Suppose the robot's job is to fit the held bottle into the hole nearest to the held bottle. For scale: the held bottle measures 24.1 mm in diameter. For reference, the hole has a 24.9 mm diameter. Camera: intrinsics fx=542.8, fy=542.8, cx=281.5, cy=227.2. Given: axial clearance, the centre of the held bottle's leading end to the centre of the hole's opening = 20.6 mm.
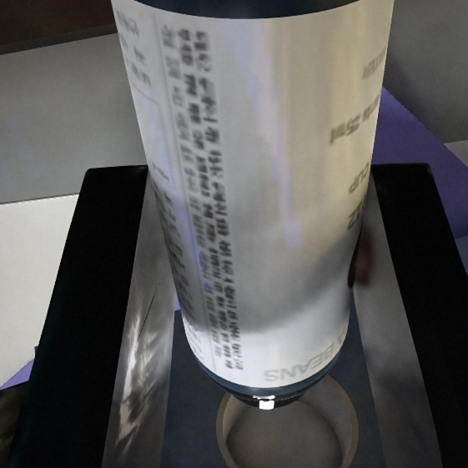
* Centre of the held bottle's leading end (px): [268, 363]
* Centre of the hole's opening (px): [287, 423]
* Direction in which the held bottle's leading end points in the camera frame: [0.00, 0.71, 0.71]
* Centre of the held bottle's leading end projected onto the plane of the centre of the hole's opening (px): [264, 421]
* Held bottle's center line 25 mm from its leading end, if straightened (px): [276, 261]
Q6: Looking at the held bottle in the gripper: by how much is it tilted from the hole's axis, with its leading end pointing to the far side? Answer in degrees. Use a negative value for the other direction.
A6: 1
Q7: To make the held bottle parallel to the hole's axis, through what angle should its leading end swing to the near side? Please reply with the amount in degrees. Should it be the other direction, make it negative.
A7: 1
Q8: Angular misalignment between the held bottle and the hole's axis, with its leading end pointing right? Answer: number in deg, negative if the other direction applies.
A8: 4
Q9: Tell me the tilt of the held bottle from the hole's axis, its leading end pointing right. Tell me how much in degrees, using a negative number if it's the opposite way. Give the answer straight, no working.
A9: 4
